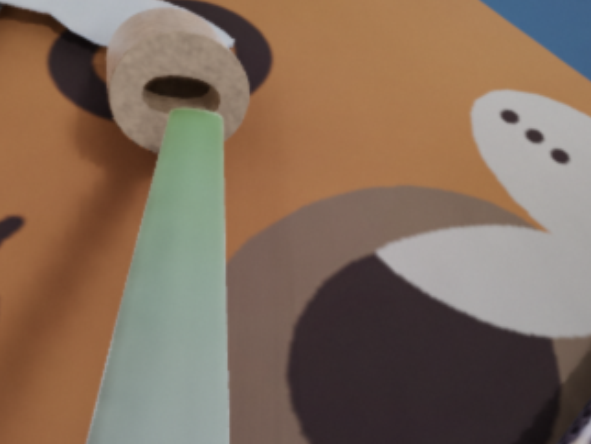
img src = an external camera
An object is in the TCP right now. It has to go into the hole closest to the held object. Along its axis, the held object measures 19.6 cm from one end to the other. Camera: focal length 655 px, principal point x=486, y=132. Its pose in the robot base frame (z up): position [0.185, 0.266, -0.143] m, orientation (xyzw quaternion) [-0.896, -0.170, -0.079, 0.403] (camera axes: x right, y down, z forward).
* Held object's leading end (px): x=196, y=115
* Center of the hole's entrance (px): x=182, y=96
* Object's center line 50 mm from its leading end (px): x=187, y=243
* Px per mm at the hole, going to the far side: 4.9
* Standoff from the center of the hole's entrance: 22 mm
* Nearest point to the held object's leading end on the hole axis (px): x=195, y=129
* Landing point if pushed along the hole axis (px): x=183, y=83

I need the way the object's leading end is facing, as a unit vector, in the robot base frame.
[-0.45, 0.75, -0.49]

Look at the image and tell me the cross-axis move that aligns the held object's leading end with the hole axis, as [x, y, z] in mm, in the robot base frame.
[0.5, -1.2, -2.3]

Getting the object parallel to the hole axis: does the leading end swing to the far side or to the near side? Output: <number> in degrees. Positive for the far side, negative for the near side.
-3.4

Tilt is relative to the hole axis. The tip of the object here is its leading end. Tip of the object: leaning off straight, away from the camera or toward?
Away

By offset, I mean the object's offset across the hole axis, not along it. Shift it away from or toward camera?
Away

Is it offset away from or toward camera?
Toward

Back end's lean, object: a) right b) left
b

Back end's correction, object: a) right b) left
a

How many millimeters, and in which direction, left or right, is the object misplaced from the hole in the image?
1 mm, right

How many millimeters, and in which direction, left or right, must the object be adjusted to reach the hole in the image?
1 mm, left

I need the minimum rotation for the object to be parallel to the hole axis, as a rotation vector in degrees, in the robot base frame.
[-1, 4, 7]
